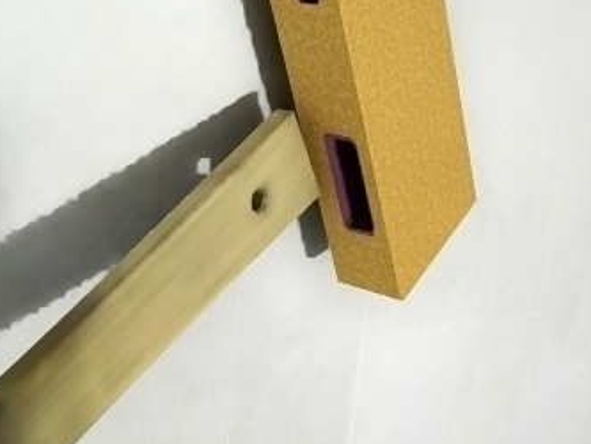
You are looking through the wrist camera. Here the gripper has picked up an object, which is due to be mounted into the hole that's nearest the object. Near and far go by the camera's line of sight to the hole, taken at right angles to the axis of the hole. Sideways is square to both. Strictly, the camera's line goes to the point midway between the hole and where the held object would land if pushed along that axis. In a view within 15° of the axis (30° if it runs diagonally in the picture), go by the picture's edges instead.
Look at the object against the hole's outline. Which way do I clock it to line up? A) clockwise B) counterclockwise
A
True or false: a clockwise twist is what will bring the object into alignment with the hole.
True
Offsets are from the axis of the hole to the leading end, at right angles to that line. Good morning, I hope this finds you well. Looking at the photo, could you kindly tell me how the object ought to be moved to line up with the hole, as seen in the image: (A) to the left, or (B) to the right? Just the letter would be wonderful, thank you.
B
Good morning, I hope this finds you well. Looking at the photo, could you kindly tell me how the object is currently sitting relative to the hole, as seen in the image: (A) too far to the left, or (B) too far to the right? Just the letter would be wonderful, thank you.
A
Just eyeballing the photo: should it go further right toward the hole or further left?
It should go further right.
